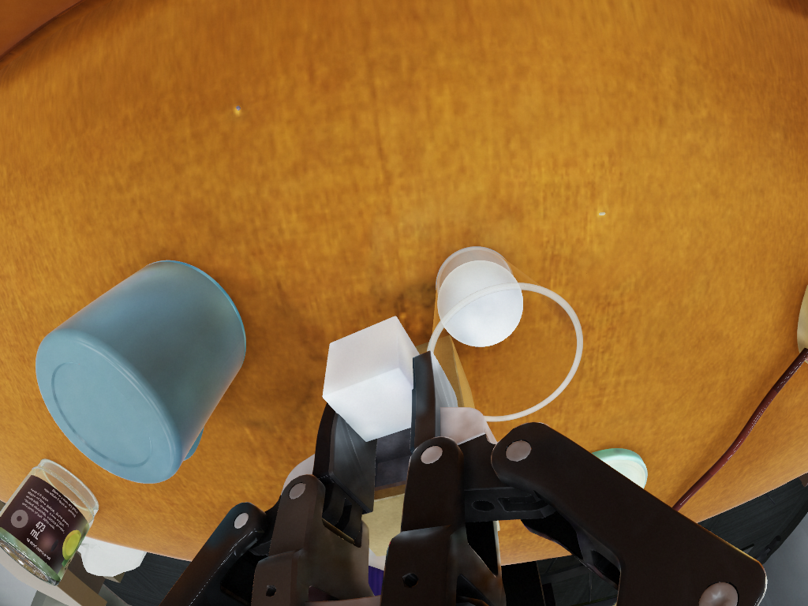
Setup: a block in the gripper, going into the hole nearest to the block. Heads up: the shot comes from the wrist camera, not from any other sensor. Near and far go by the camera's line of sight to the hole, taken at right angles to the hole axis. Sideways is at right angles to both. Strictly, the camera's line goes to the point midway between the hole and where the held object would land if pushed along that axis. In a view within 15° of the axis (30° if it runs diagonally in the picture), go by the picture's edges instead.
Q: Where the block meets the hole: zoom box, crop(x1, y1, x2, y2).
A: crop(310, 280, 550, 520)
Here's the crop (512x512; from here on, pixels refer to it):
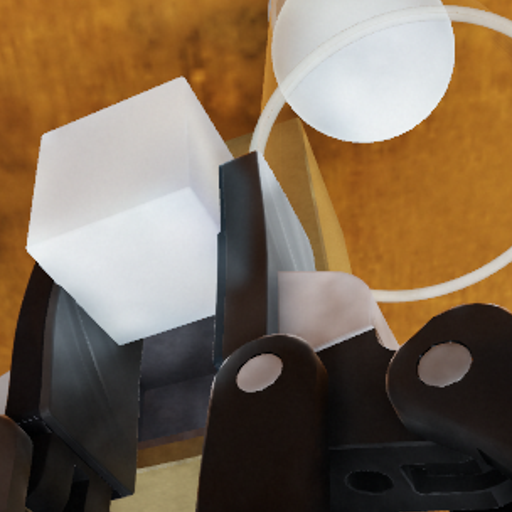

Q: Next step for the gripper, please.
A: Tilt the block's back end 7° right and 7° to the far side, pivoting on its leading end. Shift the block 10 mm left and 4 mm to the far side. Then slide it straight in.

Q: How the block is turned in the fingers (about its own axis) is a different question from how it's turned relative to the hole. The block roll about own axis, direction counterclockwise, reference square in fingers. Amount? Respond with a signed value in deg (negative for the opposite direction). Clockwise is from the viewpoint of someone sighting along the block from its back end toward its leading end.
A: 1

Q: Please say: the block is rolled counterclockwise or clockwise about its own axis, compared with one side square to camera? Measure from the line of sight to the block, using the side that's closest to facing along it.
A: Clockwise
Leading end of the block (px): [185, 263]
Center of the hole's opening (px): [176, 376]
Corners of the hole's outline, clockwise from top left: [113, 342], [244, 307], [251, 415], [102, 449]
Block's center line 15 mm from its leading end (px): [138, 201]
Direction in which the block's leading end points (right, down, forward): [0.43, 0.74, 0.52]
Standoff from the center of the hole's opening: 24 mm
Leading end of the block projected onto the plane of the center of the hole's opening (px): [237, 362]
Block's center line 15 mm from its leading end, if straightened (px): [146, 189]
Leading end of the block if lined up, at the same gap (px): [119, 281]
